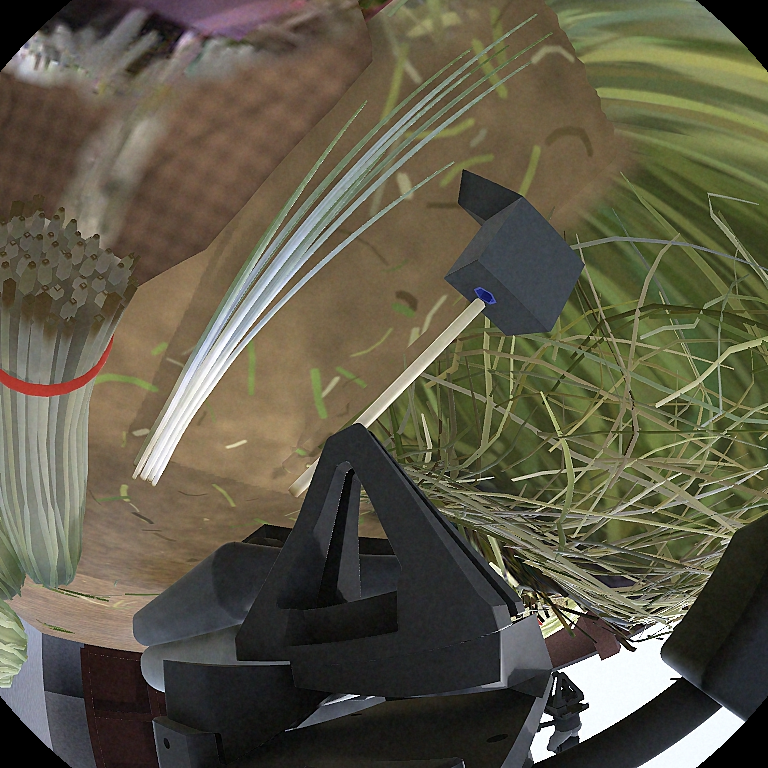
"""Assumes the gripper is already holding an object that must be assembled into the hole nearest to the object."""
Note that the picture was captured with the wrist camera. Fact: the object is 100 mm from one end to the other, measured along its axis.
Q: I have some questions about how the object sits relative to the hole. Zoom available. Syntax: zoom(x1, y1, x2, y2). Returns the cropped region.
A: zoom(420, 270, 520, 370)
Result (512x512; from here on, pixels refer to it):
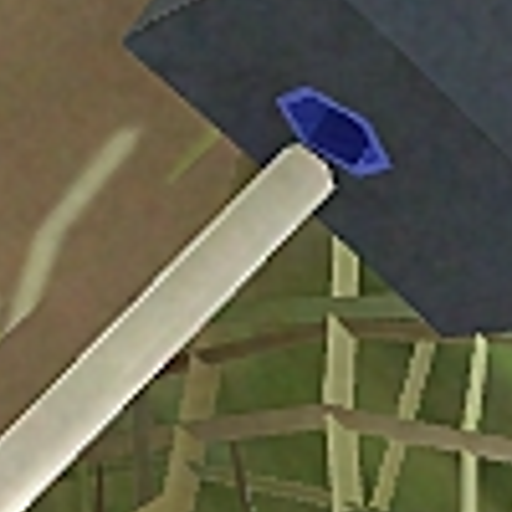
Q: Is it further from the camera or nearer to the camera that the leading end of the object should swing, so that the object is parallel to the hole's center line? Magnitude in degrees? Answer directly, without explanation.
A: further, 1°
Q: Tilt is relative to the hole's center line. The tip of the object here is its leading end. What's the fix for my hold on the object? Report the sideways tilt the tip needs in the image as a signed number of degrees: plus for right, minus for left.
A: -9°
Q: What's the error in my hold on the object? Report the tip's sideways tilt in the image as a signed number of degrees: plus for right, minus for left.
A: 9°
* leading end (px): (310, 167)
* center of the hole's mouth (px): (333, 132)
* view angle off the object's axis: 65°
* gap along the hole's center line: 3.5 mm
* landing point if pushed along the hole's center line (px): (333, 133)
